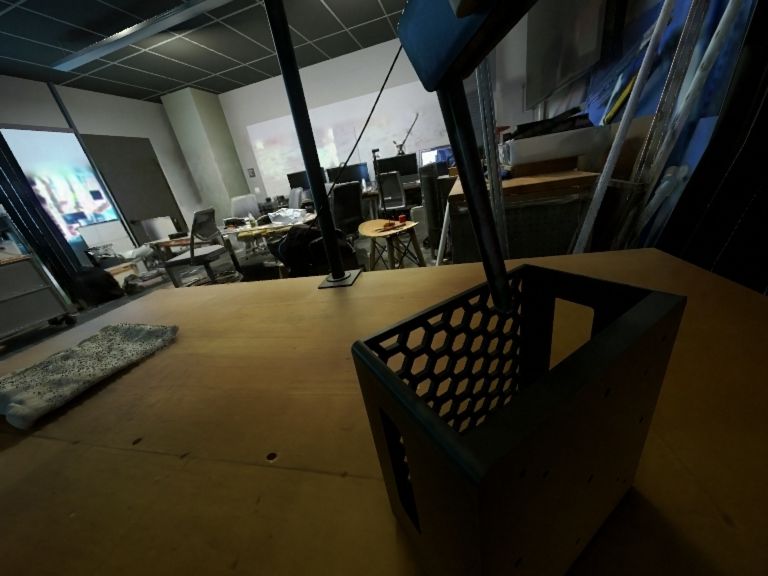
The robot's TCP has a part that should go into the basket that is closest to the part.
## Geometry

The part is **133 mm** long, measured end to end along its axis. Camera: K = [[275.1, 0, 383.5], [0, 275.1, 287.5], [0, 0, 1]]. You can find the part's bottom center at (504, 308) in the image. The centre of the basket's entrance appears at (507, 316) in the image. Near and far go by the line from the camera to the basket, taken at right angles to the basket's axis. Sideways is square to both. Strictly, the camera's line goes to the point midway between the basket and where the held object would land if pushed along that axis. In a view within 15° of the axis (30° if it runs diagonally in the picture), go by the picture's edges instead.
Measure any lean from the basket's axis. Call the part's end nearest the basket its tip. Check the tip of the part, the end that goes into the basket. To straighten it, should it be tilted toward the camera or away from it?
Toward the camera

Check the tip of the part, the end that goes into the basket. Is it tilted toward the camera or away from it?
Away from it
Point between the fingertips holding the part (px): (433, 58)
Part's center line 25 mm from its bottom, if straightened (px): (504, 258)

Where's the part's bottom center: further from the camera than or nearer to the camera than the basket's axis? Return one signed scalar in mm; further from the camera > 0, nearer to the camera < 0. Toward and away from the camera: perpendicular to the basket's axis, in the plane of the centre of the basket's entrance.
4
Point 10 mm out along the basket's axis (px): (507, 297)

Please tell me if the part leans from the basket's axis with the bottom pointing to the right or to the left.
Right

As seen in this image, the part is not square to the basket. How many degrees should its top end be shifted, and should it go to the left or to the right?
10 degrees, to the right
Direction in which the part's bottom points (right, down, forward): [0.38, 0.81, 0.44]
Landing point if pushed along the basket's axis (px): (504, 312)
